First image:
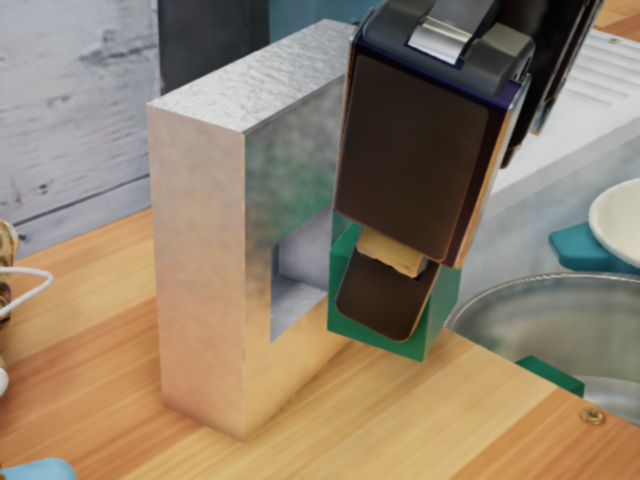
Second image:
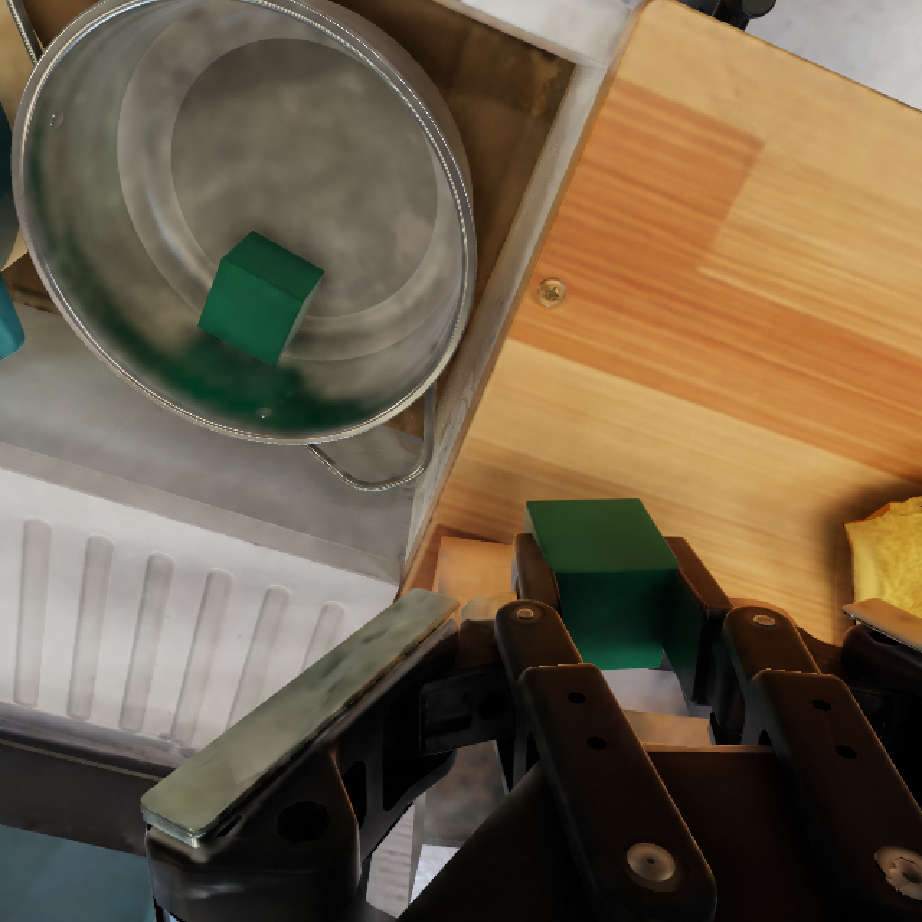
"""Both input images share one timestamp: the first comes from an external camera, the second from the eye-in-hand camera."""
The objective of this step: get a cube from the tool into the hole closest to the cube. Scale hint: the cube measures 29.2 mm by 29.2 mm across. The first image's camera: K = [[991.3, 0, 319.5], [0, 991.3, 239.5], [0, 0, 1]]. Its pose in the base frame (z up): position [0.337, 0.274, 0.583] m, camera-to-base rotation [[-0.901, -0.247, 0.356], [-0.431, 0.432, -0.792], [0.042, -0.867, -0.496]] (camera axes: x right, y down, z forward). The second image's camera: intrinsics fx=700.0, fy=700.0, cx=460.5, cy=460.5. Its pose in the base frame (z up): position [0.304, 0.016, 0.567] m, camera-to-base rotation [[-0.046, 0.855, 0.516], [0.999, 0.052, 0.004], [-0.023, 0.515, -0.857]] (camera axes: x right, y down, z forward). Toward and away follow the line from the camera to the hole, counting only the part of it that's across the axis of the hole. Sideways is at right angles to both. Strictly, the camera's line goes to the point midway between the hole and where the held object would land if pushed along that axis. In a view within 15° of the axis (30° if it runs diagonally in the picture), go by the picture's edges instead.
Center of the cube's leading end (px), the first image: x=349, y=262
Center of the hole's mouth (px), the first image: x=302, y=271
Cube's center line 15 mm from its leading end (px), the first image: x=397, y=277
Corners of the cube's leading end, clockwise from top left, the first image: x=372, y=194, x=367, y=272, x=325, y=331, x=328, y=250
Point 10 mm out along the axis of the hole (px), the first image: x=333, y=282
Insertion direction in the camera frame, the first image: [-0.85, -0.29, 0.44]
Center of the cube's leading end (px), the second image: x=583, y=628
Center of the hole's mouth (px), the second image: x=653, y=664
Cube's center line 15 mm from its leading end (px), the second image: x=591, y=580
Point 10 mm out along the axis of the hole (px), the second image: x=665, y=635
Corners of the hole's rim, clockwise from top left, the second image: x=585, y=613, x=695, y=627, x=731, y=721, x=603, y=707
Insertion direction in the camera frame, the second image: [-0.15, 0.85, 0.51]
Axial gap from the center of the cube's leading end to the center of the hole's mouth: 4.5 mm
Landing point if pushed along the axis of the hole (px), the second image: x=579, y=641
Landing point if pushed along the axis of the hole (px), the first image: x=335, y=257

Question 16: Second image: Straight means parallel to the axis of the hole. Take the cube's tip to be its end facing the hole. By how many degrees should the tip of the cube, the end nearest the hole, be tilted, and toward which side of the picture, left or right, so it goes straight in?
7° to the left

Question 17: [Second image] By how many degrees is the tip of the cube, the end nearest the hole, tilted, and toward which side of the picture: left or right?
7° to the right

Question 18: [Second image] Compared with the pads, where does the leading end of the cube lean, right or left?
Left

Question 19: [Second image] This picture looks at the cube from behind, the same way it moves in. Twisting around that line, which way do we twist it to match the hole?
Clockwise.
